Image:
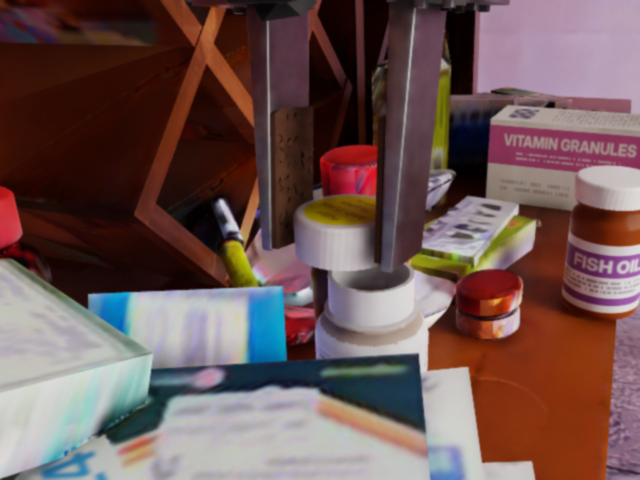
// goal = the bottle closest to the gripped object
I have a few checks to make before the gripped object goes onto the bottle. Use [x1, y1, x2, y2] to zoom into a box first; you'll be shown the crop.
[190, 120, 430, 360]
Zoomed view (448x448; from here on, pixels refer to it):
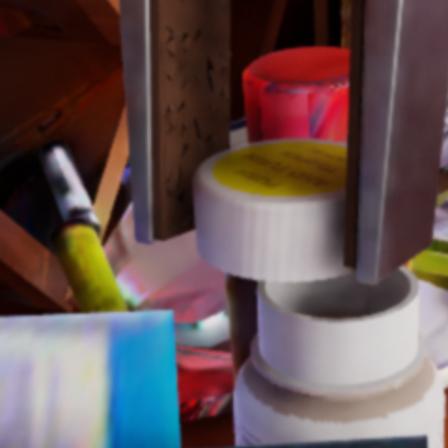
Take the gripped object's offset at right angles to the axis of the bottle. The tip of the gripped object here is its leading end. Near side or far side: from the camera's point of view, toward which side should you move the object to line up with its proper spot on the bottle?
Near side
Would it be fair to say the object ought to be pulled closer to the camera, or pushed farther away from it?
pulled
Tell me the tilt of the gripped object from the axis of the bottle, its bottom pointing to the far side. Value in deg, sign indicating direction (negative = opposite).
-1
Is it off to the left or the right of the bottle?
left
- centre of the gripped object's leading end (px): (293, 240)
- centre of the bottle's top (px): (337, 284)
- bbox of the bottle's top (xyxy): [257, 251, 418, 321]
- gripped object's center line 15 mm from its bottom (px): (291, 167)
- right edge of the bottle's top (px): (419, 283)
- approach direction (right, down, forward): [0.04, 0.92, 0.39]
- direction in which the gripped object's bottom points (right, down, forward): [0.04, 0.92, 0.38]
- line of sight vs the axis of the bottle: 64°
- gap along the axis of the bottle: 8 mm
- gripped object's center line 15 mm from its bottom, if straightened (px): (292, 167)
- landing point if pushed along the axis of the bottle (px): (294, 278)
